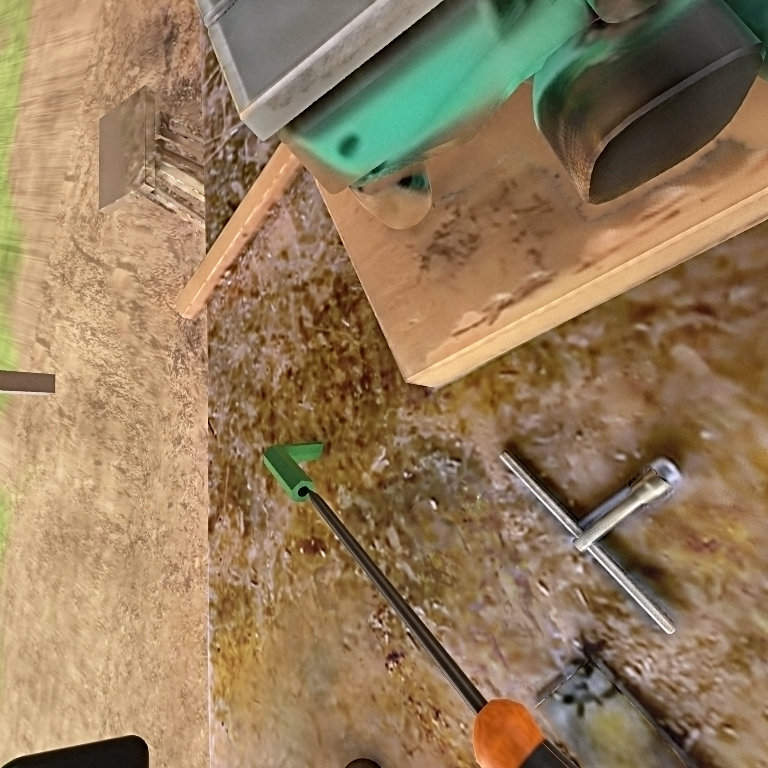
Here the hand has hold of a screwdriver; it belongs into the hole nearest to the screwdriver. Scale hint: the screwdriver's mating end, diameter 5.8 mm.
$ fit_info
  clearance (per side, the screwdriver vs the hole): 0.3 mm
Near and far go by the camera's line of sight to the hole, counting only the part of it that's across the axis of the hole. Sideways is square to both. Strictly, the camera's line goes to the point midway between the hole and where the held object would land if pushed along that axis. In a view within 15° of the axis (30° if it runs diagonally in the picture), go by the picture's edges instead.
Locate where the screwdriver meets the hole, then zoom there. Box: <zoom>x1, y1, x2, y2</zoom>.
<zoom>270, 450, 370, 550</zoom>
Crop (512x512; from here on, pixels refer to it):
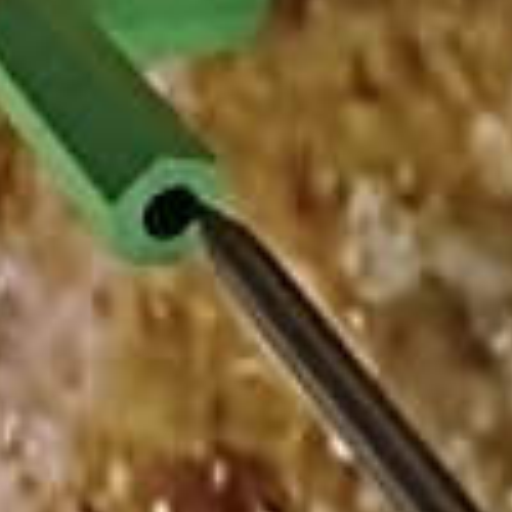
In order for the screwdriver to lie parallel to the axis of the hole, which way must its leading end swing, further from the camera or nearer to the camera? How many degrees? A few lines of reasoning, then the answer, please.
Leading end at (196, 204)
30 mm back along its center line: (342, 389)
If it were straight, that would be at (329, 361)
The difference has a component of 32.2 px further from the camera
At about 7.54 px/mm, that's 32.2 / 7.54 = 4.3 mm
Its tail end leans asin(4.3 / 30) = 8° that way, so its leading end points nearer to the camera
Answer: further, 8 degrees
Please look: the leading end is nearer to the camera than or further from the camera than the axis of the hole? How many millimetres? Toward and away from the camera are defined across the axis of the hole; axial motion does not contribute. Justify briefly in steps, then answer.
Leading end at (196, 204), hole at (170, 212)
Gap along the axis ≈ 3.6 mm
Pushed straight in, it lands at (182, 187)
Its miss has a component of 11.2 px nearer to the camera
Scale that way ≈ 7.3 px/mm
Offset = 11.2 / 7.3 = 1.5 mm
Answer: nearer, 1.5 mm
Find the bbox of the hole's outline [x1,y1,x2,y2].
[142, 185, 198, 239]
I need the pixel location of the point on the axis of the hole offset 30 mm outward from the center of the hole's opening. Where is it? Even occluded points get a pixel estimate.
(298, 368)
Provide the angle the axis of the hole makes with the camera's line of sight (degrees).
40 degrees
